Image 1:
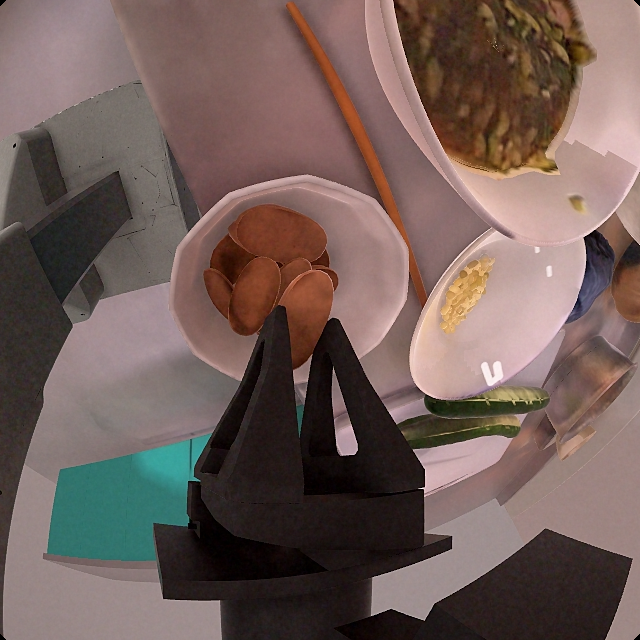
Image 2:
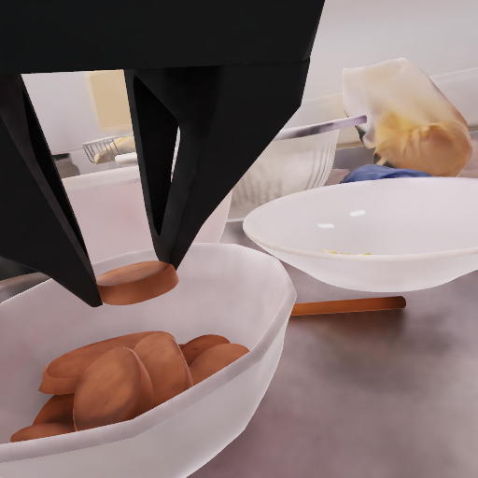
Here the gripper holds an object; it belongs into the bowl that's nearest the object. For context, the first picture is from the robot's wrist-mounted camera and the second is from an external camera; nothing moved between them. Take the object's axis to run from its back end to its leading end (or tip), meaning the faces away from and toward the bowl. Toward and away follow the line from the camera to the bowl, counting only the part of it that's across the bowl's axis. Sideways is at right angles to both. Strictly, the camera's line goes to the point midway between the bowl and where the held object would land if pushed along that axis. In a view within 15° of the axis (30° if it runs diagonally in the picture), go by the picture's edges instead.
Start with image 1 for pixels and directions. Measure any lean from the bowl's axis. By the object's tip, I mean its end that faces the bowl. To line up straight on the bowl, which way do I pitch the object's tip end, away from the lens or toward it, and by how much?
Toward the lens, 10°
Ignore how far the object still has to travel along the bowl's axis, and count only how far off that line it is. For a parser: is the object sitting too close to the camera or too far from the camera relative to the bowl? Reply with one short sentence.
It is too far from the camera.
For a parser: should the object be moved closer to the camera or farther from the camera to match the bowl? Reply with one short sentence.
It should be moved closer to the camera.
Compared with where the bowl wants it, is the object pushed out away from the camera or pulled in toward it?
Pushed out
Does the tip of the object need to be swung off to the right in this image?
Yes.
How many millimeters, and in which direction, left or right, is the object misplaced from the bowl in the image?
1.7 mm, left
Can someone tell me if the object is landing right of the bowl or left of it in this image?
It's landing left of it.
